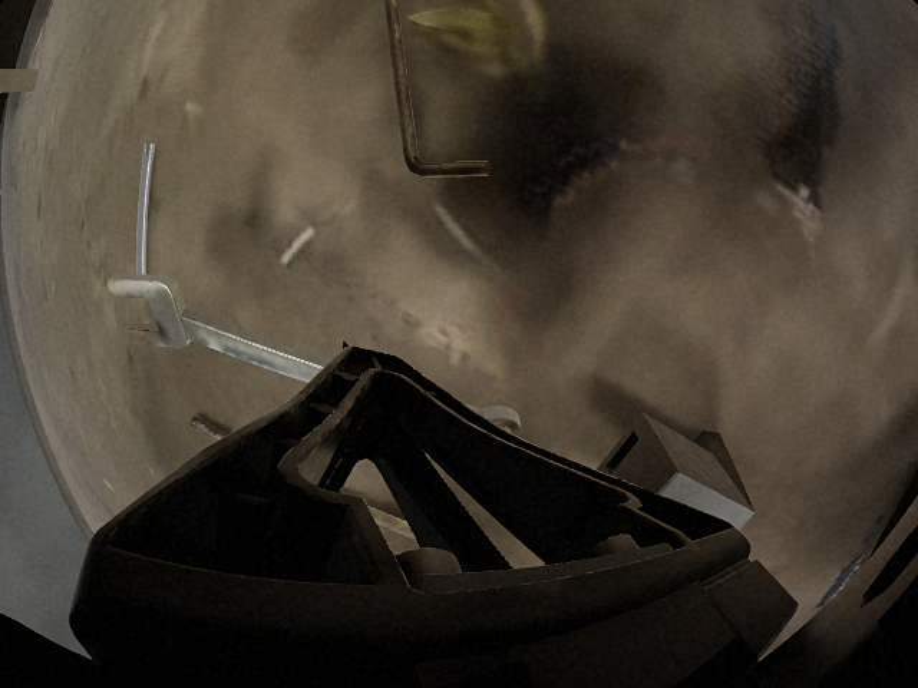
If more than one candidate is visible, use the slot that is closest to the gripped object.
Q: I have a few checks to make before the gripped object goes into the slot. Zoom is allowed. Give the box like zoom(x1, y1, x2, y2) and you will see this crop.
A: zoom(440, 310, 680, 550)
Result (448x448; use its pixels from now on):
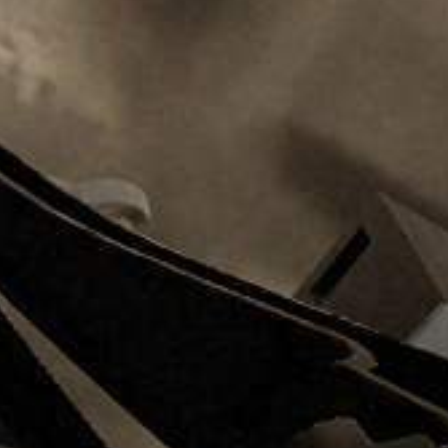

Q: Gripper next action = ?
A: Tilt the gripped object's tail end 10.2° up in the image and 13.8° away from the camera, pivoting on its leading end. Turn it 15.5° counterclockwise, as seen from its tail end. Shift the gripped object 8.1 mm up in the image and 1.0 mm toward the camera. Then push it straight in.

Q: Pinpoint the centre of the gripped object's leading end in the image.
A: (143, 230)

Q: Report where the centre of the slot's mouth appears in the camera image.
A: (339, 267)

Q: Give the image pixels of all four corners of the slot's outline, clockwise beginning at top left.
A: (361, 224), (371, 241), (316, 309), (309, 290)

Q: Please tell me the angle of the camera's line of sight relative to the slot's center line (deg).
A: 59.8°

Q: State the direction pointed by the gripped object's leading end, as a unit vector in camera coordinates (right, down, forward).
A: [0.91, 0.32, 0.28]

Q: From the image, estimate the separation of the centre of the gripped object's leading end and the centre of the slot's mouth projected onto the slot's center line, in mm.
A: 29.8 mm

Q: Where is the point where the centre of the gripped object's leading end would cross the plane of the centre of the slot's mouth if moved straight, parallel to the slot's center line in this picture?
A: (311, 313)
